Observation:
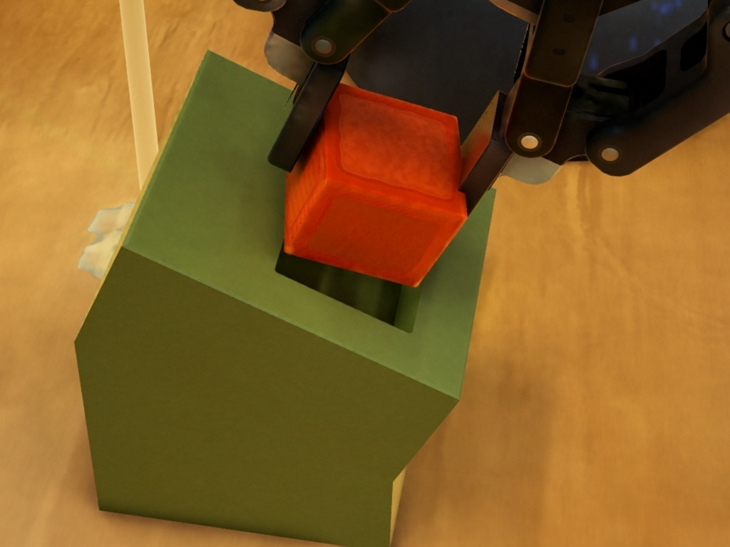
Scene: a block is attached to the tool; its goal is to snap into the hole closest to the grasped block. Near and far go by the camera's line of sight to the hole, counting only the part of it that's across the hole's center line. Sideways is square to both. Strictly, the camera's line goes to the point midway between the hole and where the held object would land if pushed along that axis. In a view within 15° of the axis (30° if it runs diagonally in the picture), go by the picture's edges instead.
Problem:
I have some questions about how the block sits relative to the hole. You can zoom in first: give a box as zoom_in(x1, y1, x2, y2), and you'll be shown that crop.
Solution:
zoom_in(160, 60, 500, 400)
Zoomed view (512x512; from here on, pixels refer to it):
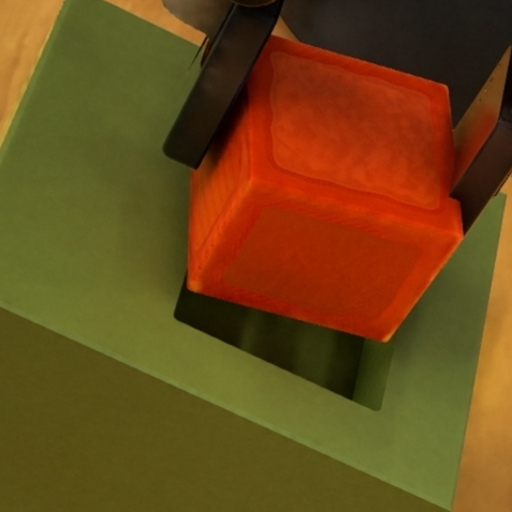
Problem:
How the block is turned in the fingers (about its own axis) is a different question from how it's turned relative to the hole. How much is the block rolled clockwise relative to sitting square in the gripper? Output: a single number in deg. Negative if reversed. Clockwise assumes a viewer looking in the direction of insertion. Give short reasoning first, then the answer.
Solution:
Across its leading end, its midline runs from [187, 207] to [384, 262]
Square in the fingers, that would run from [190, 191] to [383, 278]
So it's rolled about 12° anticlockwise
=> -12
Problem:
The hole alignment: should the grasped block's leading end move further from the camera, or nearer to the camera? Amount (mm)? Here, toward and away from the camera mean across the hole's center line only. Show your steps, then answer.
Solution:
Leading end at [287, 235], hole at [296, 288]
Gap along the axis ≈ 5.4 mm
Pushed straight in, it lands at [275, 254]
Its miss has a component of 16.0 px further from the camera
Scale that way ≈ 3.79 px/mm
Offset = 16.0 / 3.79 = 4.2 mm
=> 4.2 mm nearer
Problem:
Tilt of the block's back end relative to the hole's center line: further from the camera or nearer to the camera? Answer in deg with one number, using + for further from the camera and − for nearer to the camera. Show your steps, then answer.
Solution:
Leading end at [287, 235]
20 mm back along its center line: [333, 161]
If it were straight, that would be at [336, 158]
The difference has a component of 3.9 px nearer to the camera
At about 3.71 px/mm, that's 3.9 / 3.71 = 1.1 mm
Its back end leans asin(1.1 / 20) = 3° that way, so its leading end points further from the camera
=> -3
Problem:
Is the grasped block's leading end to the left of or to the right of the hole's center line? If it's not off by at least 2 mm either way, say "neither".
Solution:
left
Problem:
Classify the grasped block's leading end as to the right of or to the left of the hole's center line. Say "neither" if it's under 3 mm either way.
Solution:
left
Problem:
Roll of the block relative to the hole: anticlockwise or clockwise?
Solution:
anticlockwise
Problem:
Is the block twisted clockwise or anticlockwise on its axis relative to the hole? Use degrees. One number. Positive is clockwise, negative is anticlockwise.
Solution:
-12
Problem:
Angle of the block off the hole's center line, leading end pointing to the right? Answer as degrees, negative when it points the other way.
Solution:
0
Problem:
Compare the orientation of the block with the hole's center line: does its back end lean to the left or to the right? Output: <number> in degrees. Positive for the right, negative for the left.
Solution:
0
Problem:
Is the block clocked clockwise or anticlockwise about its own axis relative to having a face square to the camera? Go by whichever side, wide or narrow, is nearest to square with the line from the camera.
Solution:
anticlockwise
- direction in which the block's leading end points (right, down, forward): [-0.39, 0.59, 0.71]
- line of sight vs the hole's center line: 49 degrees
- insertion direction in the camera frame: [-0.42, 0.62, 0.67]
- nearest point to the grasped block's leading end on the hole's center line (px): [309, 268]
